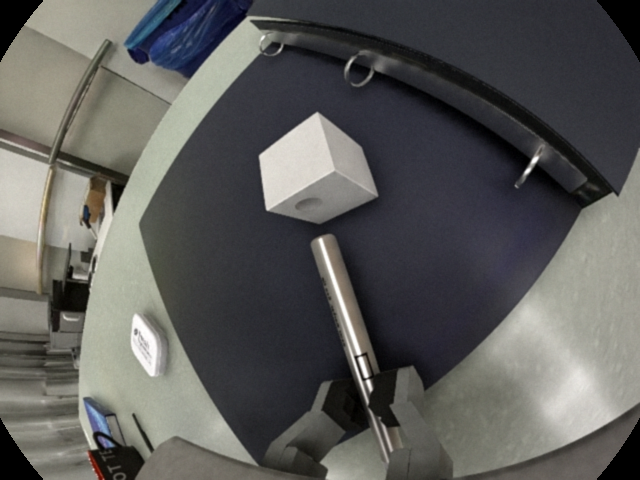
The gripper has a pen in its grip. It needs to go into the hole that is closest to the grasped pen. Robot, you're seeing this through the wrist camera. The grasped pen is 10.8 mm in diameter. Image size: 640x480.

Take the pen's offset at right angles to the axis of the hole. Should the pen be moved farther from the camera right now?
Yes
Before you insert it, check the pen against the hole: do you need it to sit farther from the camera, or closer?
Farther
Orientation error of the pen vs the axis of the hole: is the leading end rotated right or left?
Left
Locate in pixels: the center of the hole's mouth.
(309, 204)
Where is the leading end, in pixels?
(322, 238)
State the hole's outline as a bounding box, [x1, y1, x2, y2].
[295, 197, 323, 210]
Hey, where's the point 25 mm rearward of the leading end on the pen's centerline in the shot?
(341, 296)
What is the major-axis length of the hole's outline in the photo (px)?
29
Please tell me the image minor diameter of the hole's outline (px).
12
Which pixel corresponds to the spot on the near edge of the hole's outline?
(307, 198)
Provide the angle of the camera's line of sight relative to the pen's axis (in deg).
74
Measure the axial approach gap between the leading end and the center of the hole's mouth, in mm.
17.4
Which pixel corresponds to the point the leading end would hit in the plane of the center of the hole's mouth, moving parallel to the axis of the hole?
(313, 201)
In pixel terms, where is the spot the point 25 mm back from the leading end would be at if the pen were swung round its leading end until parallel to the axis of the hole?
(335, 297)
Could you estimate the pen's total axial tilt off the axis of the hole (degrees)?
5
